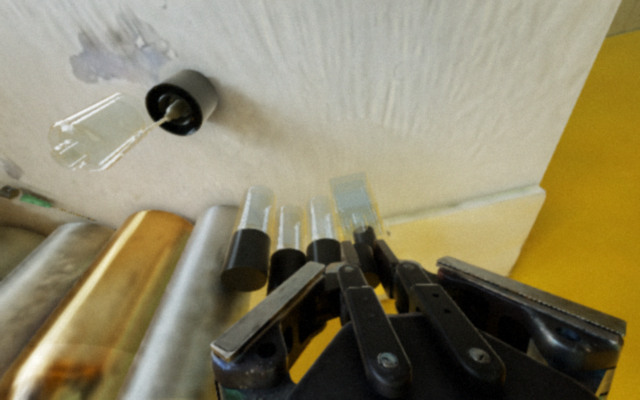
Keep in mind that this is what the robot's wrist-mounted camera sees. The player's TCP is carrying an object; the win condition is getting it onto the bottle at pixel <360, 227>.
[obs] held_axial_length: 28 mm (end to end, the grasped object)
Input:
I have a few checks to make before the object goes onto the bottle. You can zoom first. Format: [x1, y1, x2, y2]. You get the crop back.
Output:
[310, 180, 430, 300]
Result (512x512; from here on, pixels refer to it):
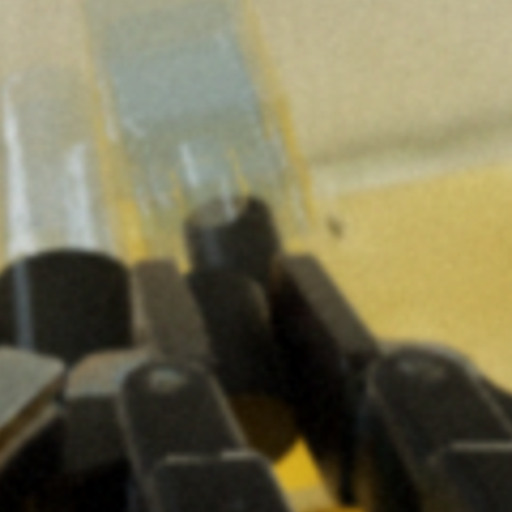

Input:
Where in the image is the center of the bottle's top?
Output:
(214, 203)

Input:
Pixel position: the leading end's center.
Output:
(208, 308)

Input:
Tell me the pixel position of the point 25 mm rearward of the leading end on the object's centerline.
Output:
(237, 424)

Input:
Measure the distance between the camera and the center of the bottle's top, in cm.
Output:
19.4 cm

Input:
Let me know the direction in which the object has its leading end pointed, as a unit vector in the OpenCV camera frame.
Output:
[-0.04, -0.53, 0.85]

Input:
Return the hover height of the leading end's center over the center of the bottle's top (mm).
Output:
18 mm

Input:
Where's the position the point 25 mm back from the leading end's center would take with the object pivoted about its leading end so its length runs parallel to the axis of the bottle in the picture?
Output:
(239, 436)

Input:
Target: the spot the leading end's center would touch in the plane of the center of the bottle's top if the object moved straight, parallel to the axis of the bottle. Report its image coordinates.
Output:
(189, 231)

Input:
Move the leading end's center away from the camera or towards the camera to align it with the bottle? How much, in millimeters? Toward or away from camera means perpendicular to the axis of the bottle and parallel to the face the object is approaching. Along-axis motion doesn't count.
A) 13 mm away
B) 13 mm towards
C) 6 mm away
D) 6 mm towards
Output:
D

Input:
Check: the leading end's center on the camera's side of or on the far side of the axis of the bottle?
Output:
Far side

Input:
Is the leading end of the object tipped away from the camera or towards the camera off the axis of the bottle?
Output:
Away

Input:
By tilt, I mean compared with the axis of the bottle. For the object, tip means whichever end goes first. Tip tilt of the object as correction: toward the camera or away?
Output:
As correction, the tip should be tilted 7° toward the camera.
